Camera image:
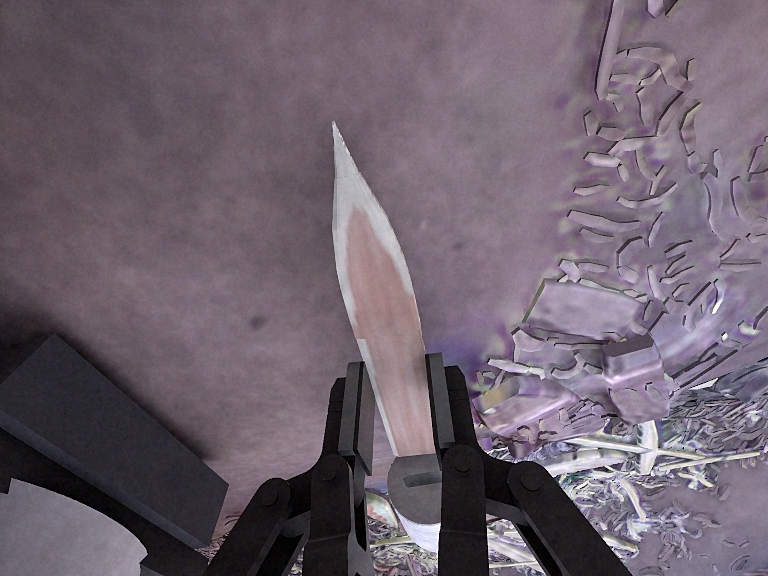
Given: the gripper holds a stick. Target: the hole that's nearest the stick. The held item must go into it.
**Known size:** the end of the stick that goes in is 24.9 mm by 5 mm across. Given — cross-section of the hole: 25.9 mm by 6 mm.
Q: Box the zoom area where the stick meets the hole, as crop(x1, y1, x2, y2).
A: crop(310, 330, 530, 550)
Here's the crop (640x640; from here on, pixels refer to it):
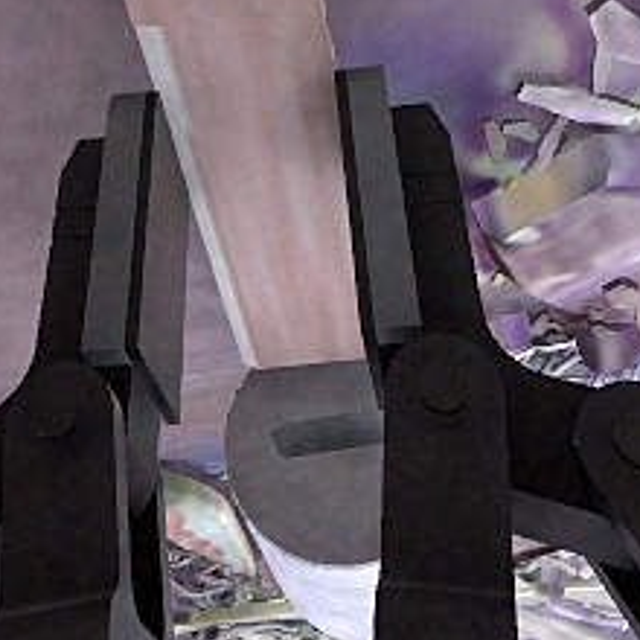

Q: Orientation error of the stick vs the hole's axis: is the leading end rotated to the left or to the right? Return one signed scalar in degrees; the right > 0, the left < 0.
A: -4

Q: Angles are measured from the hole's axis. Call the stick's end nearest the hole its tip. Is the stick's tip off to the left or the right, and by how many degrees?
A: The left, 4°

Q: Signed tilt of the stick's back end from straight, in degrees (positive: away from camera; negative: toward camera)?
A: +3°

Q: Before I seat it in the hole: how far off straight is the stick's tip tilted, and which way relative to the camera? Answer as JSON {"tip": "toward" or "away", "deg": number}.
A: {"tip": "toward", "deg": 3}

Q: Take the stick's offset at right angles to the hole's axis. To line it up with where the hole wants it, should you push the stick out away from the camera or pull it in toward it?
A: Pull in

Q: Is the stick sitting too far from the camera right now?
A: Yes

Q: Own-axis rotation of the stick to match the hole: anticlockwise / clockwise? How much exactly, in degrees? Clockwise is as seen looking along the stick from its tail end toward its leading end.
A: 2° anticlockwise

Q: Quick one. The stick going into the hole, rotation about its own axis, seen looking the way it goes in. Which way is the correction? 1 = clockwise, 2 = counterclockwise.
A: 2

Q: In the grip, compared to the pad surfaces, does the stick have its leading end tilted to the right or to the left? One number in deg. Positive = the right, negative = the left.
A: 1

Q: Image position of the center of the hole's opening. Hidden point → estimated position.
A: [342, 431]

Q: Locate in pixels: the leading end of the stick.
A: [316, 349]

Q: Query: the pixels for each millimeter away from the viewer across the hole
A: 5.8

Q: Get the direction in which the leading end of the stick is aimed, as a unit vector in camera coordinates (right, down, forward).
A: [0.20, 0.83, 0.52]

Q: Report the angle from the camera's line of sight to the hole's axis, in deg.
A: 28

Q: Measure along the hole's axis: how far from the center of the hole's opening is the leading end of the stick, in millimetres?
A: 18.8 mm

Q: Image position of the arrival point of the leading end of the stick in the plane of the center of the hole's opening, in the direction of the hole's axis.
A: [338, 406]

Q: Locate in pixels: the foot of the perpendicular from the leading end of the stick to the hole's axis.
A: [321, 374]
